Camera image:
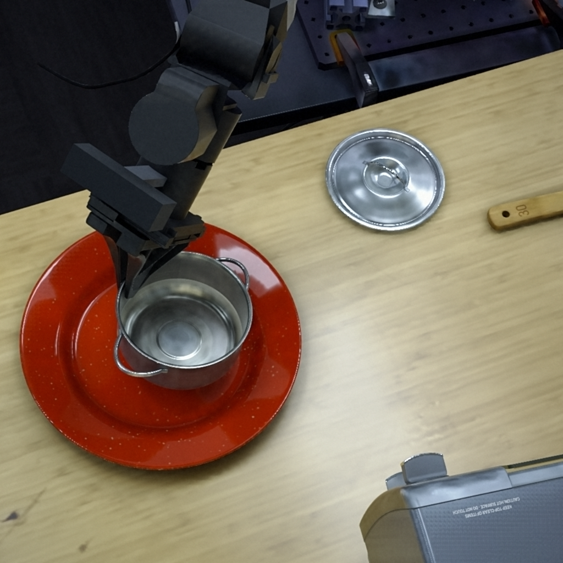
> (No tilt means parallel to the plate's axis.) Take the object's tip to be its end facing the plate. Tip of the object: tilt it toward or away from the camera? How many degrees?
Away, 5°

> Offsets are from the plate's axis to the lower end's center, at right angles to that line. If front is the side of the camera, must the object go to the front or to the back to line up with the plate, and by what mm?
To the back, 6.2 mm.

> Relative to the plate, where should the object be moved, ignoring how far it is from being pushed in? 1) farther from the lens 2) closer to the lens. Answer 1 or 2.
1

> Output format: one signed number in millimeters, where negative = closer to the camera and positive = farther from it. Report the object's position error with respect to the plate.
-6.2

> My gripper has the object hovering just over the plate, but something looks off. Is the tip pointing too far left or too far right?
Too far left.

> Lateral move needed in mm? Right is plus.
-16.1 mm

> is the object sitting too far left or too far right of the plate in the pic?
too far right
